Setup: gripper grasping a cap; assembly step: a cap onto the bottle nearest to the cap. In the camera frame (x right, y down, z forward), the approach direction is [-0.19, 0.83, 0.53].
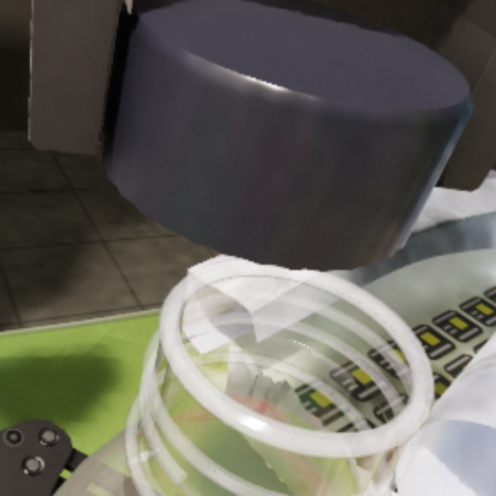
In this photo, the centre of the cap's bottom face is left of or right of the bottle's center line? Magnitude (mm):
left, 10.9 mm

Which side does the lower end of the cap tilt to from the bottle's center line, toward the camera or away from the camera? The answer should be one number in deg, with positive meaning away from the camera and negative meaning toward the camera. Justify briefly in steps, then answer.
Lower end at (257, 172)
10 mm back along its center line: (280, 99)
If it were straight, that would be at (278, 98)
The difference has a component of 1.0 px toward the camera
At about 2.61 px/mm, that's 1.0 / 2.61 = 0.4 mm
Its upper end leans asin(0.4 / 10) = 2° that way, so its lower end points away from the camera
Answer: 2

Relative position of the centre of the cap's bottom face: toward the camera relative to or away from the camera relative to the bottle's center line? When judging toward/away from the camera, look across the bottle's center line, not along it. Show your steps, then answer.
Lower end at (257, 172), bottle at (299, 333)
Gap along the axis ≈ 13.0 mm
Pushed straight on, it lands at (234, 256)
Its miss has a component of 53.1 px away from the camera
Scale that way ≈ 4.31 px/mm
Offset = 53.1 / 4.31 = 12.3 mm
Answer: away

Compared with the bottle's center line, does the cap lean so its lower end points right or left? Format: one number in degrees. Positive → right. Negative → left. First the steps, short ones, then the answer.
Lower end at (257, 172)
10 mm back along its center line: (280, 99)
If it were straight, that would be at (278, 98)
The difference has a component of 2.7 px right
At about 8.39 px/mm, that's 2.7 / 8.39 = 0.3 mm
Its upper end leans asin(0.3 / 10) = 2° that way, so its lower end points left
Answer: -2
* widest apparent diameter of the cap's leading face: 321 px
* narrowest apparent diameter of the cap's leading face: 146 px
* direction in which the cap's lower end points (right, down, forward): [-0.21, 0.80, 0.57]
